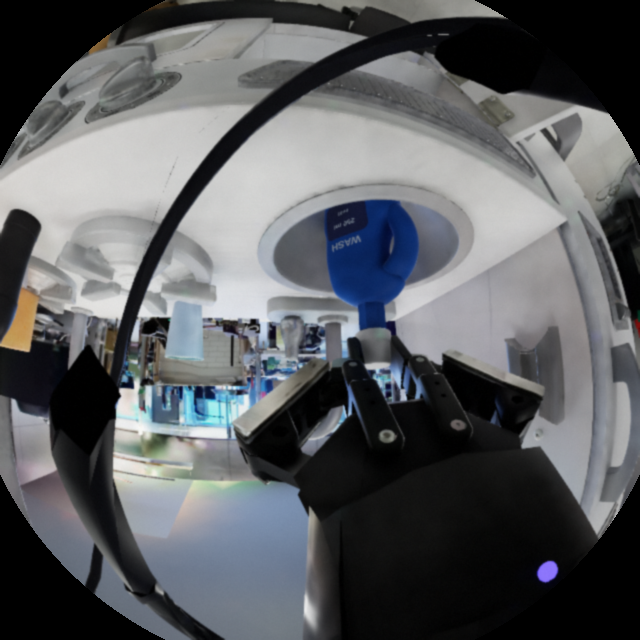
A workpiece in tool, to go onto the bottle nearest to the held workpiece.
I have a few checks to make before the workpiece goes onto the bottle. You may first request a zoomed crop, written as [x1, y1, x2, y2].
[340, 310, 440, 410]
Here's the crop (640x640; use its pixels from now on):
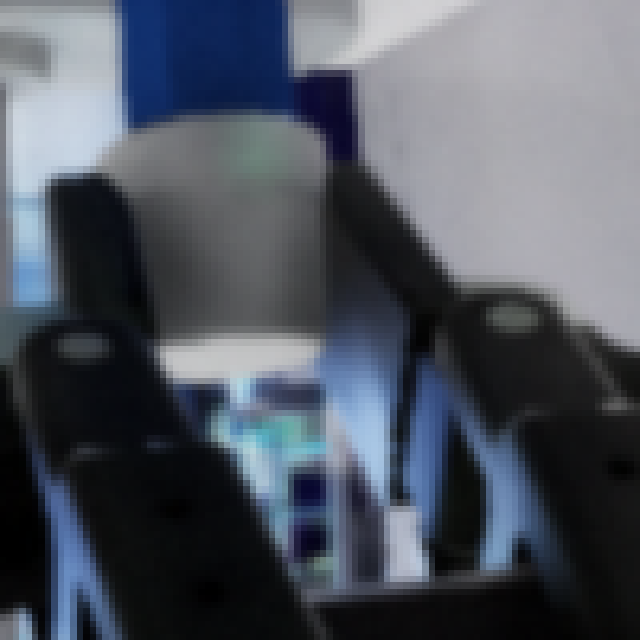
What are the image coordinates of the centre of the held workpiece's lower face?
(210, 155)
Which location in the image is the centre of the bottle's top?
(211, 129)
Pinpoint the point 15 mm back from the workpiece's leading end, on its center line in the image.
(221, 288)
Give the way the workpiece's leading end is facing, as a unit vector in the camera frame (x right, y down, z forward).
[-0.01, -0.92, 0.40]
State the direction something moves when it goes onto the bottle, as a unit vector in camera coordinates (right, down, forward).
[-0.03, -0.97, 0.24]
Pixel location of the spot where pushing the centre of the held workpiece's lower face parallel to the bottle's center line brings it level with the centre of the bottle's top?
(207, 126)
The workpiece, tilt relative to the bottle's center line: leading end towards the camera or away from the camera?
Away
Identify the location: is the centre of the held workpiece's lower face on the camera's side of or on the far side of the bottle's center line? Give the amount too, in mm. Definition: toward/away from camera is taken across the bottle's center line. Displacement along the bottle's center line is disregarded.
Can't tell exactly from this view: somewhere between 4 mm to the camera's side and 11 mm to the far side. I'd look again from closer, or from another side.
